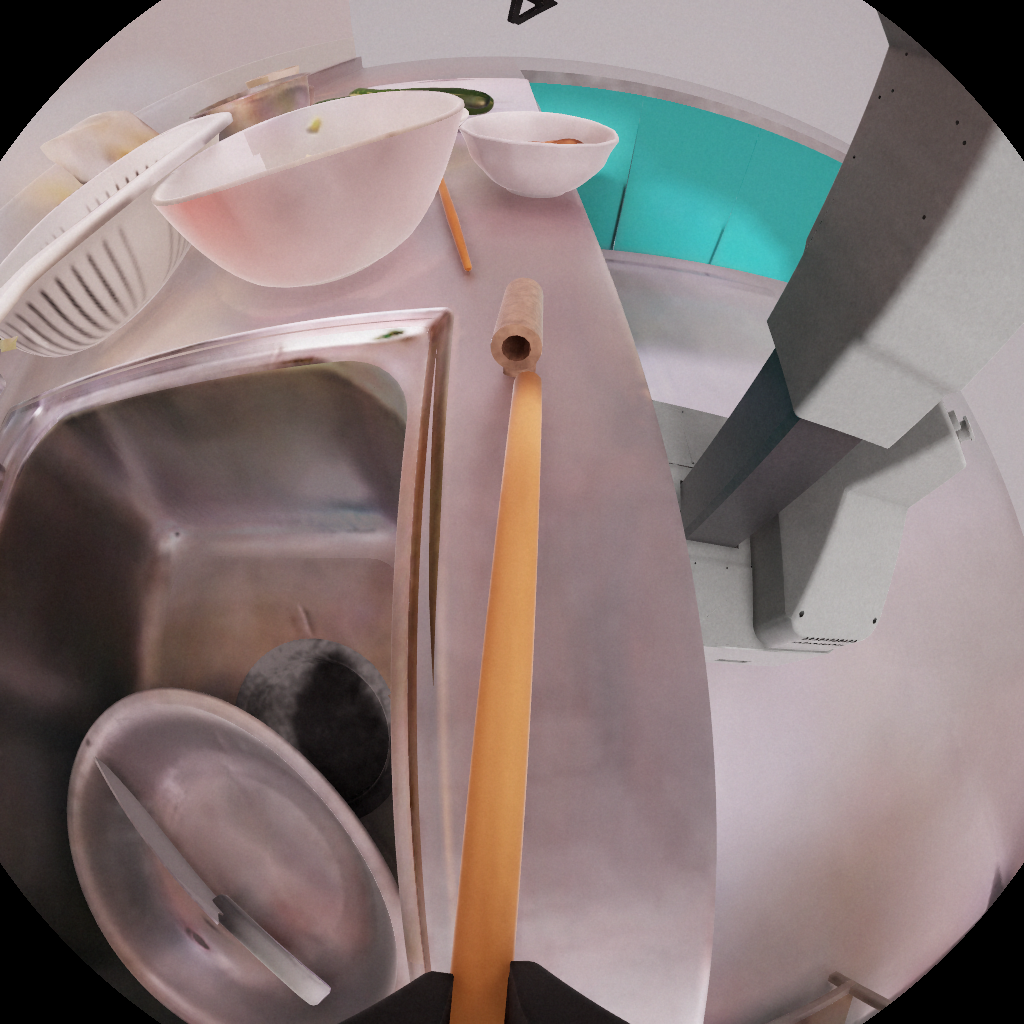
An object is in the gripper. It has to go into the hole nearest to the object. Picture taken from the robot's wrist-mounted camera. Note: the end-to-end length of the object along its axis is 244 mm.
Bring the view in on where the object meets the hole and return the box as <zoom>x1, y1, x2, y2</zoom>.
<zoom>450, 300, 620, 470</zoom>
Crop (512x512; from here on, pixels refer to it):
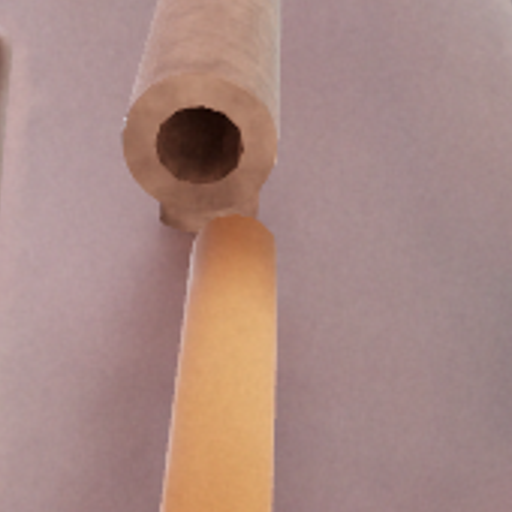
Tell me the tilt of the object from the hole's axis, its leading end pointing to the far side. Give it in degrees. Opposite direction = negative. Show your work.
Leading end at [235, 244]
30 mm back along its center line: [219, 471]
If it were straight, that would be at [218, 468]
The difference has a component of 3.7 px to the far side
At about 11.72 px/mm, that's 3.7 / 11.72 = 0.3 mm
Its tail end leans asin(0.3 / 30) = 1° that way, so its leading end points to the near side
Final answer: -1
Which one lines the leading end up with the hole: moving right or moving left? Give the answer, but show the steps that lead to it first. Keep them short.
Leading end at [235, 244], hole at [199, 145]
Gap along the axis ≈ 10.2 mm
Pushed straight in, it lands at [239, 189]
Its miss has a component of 44.9 px right
Scale that way ≈ 11.19 px/mm
Offset = 44.9 / 11.19 = 4.0 mm
Final answer: Left
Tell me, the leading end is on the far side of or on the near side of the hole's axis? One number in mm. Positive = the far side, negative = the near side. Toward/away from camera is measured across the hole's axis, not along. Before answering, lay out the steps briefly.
Leading end at [235, 244], hole at [199, 145]
Gap along the axis ≈ 10.2 mm
Pushed straight in, it lands at [239, 189]
Its miss has a component of 39.5 px to the far side
Scale that way ≈ 9.83 px/mm
Offset = 39.5 / 9.83 = 4.0 mm
Final answer: 4.0
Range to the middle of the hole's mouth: 11.7 cm
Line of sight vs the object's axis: 30°
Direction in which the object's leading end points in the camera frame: [0.07, -0.74, 0.67]
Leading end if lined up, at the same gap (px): [191, 197]
